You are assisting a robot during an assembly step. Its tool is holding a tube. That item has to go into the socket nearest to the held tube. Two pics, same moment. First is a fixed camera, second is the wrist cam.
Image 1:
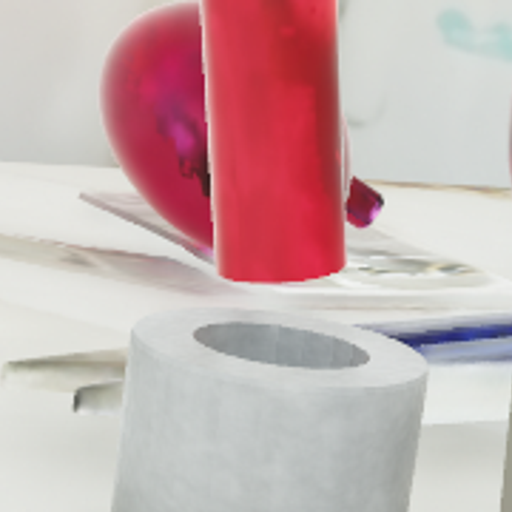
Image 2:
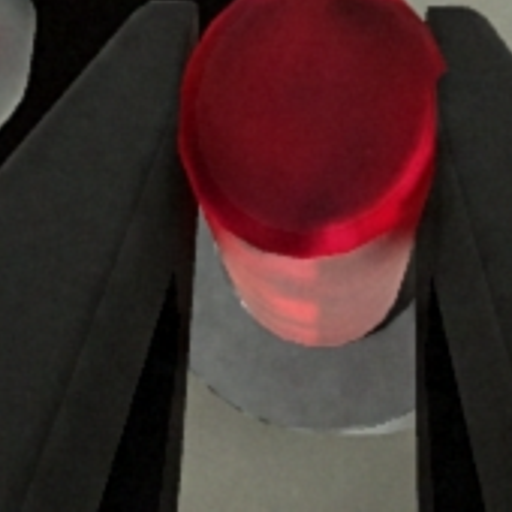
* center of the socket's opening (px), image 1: (282, 345)
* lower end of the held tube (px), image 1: (281, 272)
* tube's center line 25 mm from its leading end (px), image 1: (280, 27)
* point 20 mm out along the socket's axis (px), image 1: (307, 152)
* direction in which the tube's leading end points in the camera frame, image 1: [-0.04, 0.94, 0.34]
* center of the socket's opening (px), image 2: (321, 232)
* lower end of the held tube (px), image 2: (316, 262)
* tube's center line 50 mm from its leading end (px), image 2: (274, 150)
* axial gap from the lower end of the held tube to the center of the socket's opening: 7 mm
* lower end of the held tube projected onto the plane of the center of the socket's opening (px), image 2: (331, 269)
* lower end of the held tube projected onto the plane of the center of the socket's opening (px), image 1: (272, 337)
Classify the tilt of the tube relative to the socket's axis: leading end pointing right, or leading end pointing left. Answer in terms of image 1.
right
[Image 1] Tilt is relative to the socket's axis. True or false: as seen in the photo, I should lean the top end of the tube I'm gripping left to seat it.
False
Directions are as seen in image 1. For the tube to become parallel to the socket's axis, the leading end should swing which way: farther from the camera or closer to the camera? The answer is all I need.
closer
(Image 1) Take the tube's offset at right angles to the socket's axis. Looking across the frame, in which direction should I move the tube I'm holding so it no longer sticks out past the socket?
To the right.
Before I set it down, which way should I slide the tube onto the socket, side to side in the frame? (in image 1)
Right
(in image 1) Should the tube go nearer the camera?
Yes
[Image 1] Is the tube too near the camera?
No
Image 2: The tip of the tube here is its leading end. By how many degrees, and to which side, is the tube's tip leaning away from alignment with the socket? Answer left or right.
7 degrees, left
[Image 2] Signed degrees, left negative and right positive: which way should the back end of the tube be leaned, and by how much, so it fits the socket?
-7°
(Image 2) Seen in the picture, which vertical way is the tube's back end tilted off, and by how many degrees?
Up, 2°
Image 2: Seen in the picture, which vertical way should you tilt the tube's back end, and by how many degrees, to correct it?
Down, 2°
